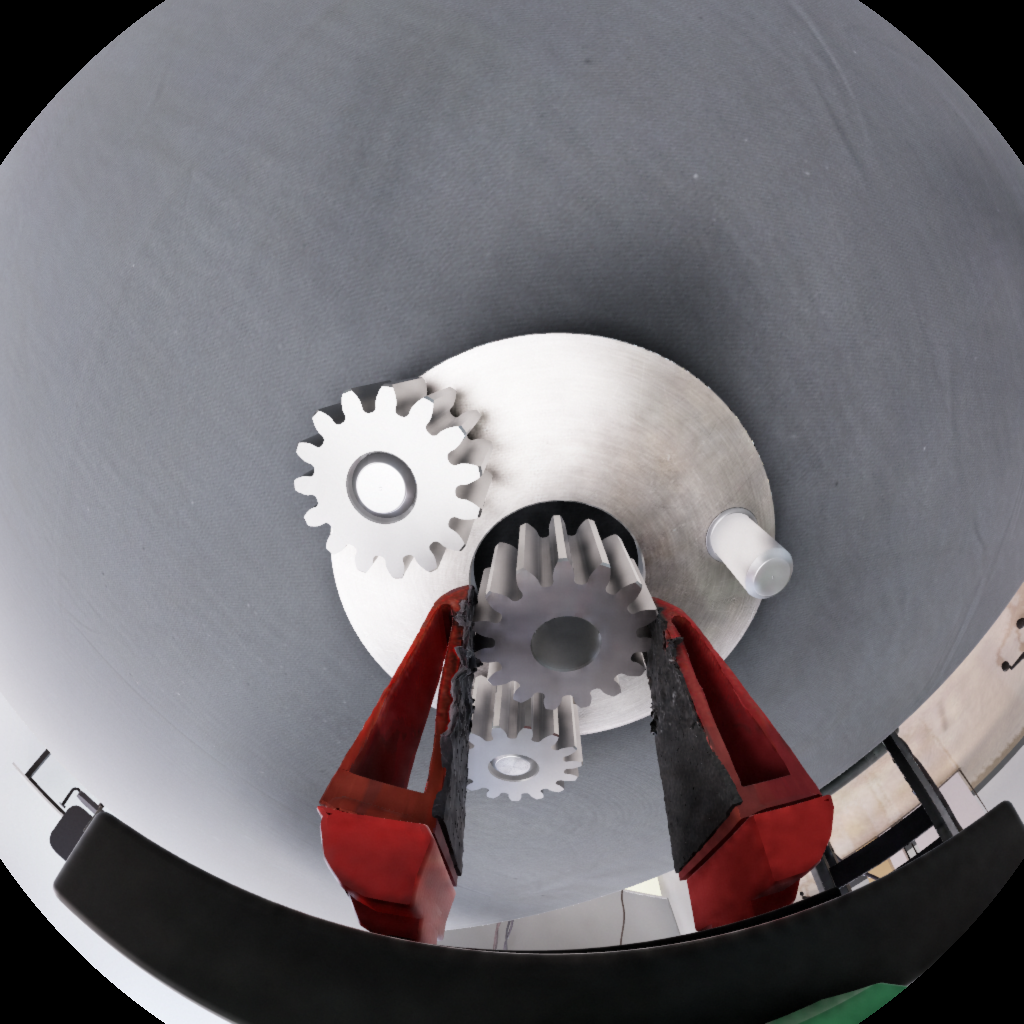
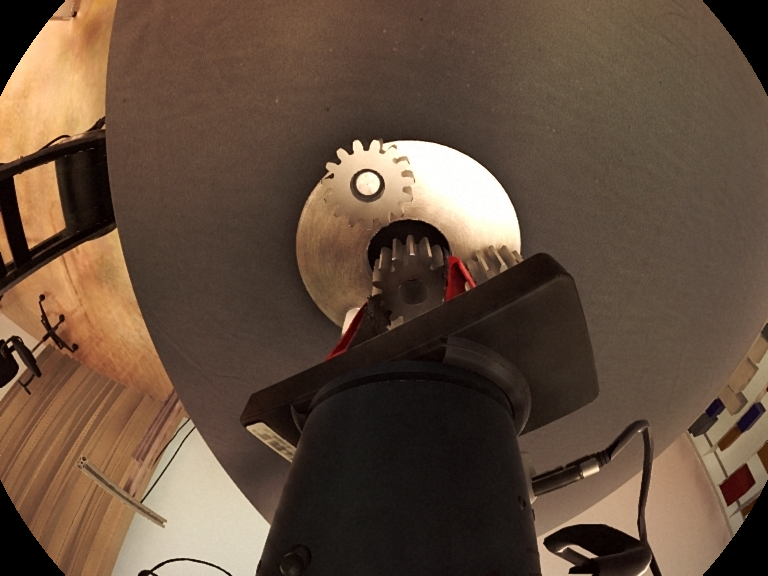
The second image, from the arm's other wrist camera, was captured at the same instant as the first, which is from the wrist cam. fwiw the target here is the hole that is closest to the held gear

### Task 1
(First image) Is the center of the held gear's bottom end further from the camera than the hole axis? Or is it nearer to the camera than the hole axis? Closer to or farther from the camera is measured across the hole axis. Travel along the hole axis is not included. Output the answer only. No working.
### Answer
Nearer
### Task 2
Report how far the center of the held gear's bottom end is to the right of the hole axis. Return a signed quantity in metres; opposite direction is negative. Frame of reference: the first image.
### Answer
0.0006
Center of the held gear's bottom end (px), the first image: (560, 588)
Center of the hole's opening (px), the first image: (557, 584)
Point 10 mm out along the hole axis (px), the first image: (559, 603)
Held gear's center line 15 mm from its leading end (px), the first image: (563, 619)
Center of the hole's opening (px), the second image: (409, 260)
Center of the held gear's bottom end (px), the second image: (411, 269)
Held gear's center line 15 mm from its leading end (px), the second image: (412, 282)
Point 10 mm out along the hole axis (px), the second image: (409, 268)
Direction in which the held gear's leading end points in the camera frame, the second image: [0.04, -0.52, 0.85]
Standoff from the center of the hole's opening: 0.0066 m
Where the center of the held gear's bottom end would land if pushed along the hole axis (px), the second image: (411, 264)
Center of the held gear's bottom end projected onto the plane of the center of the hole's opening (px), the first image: (559, 576)
